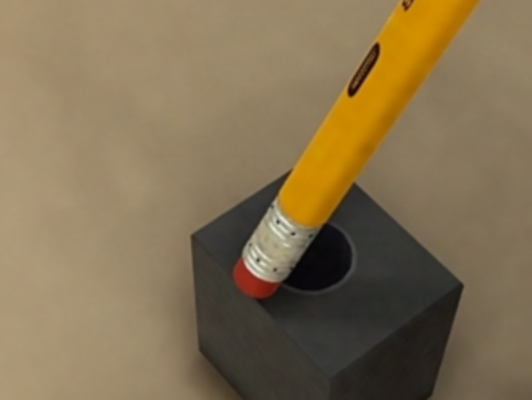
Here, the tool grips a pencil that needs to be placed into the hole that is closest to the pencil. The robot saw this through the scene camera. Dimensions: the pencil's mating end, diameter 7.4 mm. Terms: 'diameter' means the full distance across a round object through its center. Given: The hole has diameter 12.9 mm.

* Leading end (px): (253, 281)
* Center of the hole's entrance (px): (309, 254)
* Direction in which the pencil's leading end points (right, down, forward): [-0.39, 0.58, 0.72]
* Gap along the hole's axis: 3.1 mm
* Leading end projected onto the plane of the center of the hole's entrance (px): (253, 292)

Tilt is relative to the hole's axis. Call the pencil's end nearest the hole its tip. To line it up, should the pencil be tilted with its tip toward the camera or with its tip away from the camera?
Tilt it 8.9° with its tip away from the camera.

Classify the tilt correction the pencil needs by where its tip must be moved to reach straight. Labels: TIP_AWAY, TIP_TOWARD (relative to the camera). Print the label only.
TIP_AWAY

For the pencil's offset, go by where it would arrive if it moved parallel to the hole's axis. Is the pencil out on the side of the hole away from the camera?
No
